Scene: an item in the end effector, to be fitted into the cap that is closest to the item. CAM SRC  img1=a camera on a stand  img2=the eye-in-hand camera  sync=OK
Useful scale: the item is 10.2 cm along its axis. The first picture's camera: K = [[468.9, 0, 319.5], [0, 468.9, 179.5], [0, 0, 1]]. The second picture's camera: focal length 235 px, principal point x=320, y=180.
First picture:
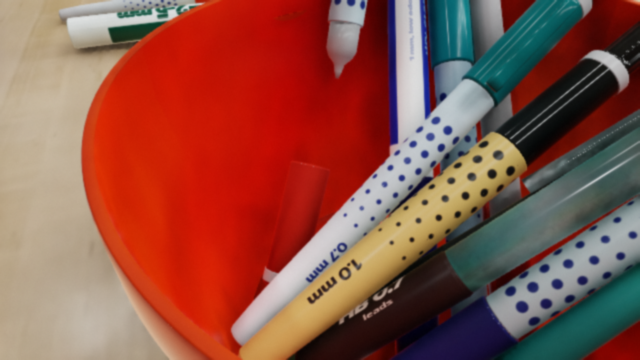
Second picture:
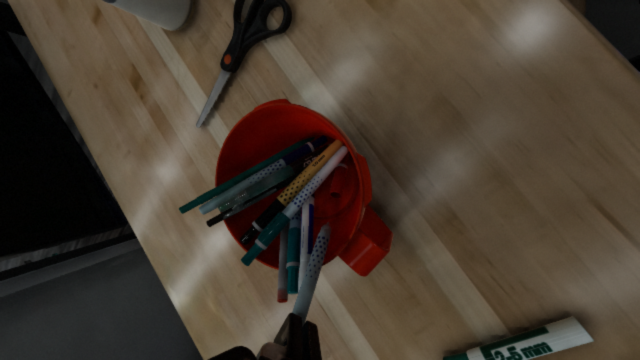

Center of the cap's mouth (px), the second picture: x=335, y=195
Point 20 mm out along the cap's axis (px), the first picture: x=326, y=96
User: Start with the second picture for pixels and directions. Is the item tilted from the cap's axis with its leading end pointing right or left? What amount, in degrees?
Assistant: Right, 3.3°
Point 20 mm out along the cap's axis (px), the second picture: x=330, y=214
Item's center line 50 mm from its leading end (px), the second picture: x=311, y=276
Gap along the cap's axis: 26 mm
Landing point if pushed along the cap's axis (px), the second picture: x=334, y=196
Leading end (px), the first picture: x=336, y=78
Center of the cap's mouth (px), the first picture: x=310, y=165
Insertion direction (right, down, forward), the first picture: [-0.23, 0.97, -0.03]
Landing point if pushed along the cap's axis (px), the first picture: x=316, y=167
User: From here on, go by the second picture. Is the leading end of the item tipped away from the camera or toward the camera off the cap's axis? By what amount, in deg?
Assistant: Away, 11.6°
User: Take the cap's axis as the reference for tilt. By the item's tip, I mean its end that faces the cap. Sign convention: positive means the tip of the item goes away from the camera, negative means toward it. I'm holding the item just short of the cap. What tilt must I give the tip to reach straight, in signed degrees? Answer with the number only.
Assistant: -11.6
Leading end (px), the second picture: x=328, y=221
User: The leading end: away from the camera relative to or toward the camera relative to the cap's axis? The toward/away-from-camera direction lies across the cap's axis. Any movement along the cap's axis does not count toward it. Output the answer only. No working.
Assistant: Away
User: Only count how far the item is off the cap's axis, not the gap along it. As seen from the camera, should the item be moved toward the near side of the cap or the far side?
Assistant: near
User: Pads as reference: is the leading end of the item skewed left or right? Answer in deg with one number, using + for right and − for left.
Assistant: -0.3
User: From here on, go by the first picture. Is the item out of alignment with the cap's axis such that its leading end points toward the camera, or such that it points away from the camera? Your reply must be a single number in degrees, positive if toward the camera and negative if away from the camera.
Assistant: -11.2
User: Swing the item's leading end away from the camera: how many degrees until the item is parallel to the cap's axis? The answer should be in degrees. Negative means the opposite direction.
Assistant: -11.2
